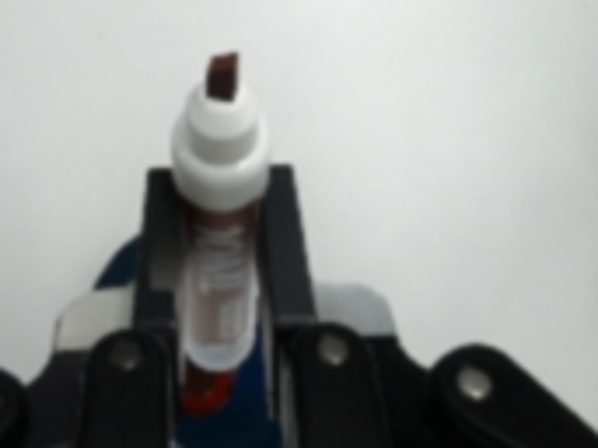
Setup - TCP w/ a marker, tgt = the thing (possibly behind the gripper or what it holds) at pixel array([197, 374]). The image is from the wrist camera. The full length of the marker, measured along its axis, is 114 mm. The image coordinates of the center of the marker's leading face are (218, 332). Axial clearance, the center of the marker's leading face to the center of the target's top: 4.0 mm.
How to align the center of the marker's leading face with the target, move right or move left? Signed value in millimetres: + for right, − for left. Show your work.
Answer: Leading end at (218, 332), target at (197, 374)
Gap along the axis ≈ 4.0 mm
Pushed straight on, it lands at (218, 332)
Its miss has a component of 19.6 px right
Scale that way ≈ 4.03 px/mm
Offset = 19.6 / 4.03 = 4.9 mm
Answer: -4.9
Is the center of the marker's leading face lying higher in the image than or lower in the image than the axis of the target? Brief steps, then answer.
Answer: Leading end at (218, 332), target at (197, 374)
Gap along the axis ≈ 4.0 mm
Pushed straight on, it lands at (218, 332)
Its miss has a component of 42.2 px up in the image
Scale that way ≈ 4.53 px/mm
Offset = 42.2 / 4.53 = 9.3 mm
Answer: higher
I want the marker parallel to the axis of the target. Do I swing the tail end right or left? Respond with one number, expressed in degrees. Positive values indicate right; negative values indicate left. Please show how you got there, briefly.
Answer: Leading end at (218, 332)
50 mm back along its center line: (219, 242)
If it were straight, that would be at (218, 343)
The difference has a component of 0.1 px left
At about 5.03 px/mm, that's 0.1 / 5.03 = 0.0 mm
Its tail end leans asin(0.0 / 50) = 0° that way
Answer: 0
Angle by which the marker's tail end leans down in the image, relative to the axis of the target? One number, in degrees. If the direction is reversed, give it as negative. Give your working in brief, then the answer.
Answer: Leading end at (218, 332)
50 mm back along its center line: (219, 242)
If it were straight, that would be at (218, 343)
The difference has a component of 100.7 px up in the image
At about 5.51 px/mm, that's 100.7 / 5.51 = 18.3 mm
Its tail end leans asin(18.3 / 50) = 21° that way, so its leading end points down in the image
Answer: -21
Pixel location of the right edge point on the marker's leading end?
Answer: (254, 332)
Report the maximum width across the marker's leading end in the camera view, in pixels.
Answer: 76 px
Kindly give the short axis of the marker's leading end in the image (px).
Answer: 72 px
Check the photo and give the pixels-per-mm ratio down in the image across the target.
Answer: 4.6
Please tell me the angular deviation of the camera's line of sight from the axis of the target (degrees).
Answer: 4°
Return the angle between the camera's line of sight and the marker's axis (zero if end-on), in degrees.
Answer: 19°
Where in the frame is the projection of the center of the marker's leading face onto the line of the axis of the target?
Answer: (197, 375)
